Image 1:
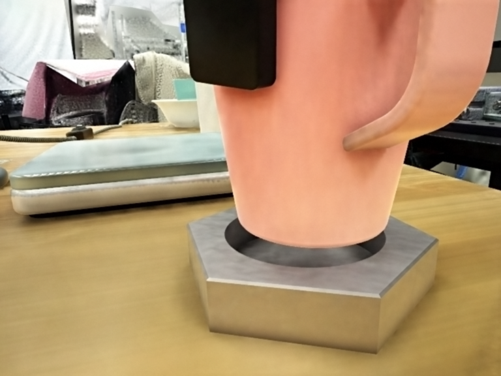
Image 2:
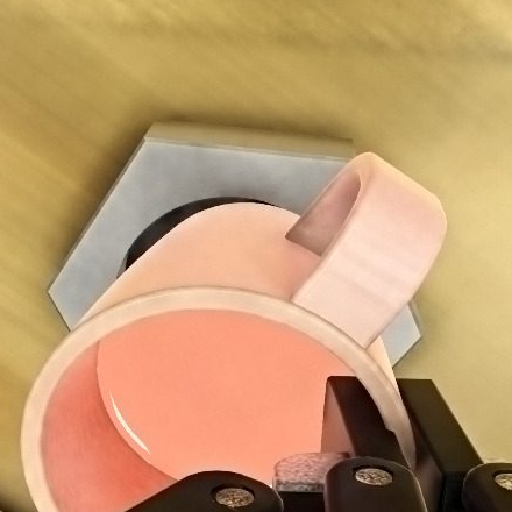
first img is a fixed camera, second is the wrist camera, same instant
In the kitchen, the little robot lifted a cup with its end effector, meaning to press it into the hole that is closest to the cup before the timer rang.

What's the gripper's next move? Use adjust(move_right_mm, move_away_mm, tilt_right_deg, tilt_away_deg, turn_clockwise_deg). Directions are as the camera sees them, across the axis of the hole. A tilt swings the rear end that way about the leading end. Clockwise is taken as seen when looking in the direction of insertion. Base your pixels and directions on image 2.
adjust(-3.2, 6.1, 0, 0, 0)
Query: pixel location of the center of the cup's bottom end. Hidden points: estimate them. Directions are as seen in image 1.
(310,219)
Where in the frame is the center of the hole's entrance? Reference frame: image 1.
(302,229)
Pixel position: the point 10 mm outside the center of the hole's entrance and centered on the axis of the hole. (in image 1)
(302,202)
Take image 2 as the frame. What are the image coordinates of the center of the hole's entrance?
(230,313)
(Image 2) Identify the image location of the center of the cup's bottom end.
(247,304)
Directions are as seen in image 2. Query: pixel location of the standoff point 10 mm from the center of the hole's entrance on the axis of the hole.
(226,332)
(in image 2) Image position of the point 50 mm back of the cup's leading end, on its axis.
(223,420)
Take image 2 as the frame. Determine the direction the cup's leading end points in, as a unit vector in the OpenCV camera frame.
[0.14, -0.49, 0.86]
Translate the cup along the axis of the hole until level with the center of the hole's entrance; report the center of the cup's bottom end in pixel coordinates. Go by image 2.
(250,292)
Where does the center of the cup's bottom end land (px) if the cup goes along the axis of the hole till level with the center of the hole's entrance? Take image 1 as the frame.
(309,237)
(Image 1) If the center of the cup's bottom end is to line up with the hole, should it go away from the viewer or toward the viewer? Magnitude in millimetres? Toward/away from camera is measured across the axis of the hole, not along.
away, 6.4 mm
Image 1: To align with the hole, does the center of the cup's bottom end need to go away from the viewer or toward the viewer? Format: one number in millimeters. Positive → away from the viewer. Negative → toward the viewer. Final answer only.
6.4
